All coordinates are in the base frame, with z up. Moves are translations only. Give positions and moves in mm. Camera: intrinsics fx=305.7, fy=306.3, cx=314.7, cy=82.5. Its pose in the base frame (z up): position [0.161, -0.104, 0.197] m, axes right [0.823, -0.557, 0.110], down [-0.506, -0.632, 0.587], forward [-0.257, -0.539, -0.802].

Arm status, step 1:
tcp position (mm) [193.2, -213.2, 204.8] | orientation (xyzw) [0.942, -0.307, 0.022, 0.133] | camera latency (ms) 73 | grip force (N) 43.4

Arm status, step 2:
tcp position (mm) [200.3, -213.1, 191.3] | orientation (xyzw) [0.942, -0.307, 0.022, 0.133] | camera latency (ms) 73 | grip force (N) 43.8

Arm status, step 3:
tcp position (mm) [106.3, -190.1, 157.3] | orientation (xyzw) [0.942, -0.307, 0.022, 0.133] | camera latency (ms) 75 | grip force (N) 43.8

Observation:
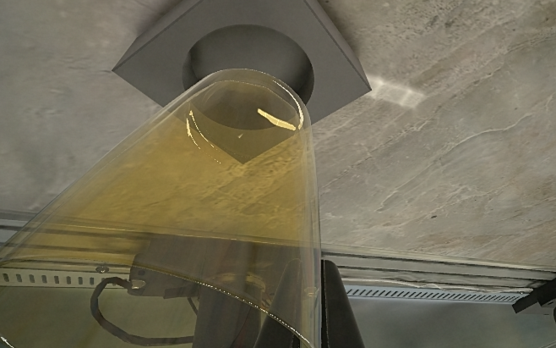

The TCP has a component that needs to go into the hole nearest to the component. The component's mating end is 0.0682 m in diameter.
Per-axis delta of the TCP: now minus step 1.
[-86.9, 23.1, -47.5]

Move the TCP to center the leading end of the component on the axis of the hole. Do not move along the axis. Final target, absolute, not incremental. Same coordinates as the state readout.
[110.4, -183.9, 157.3]
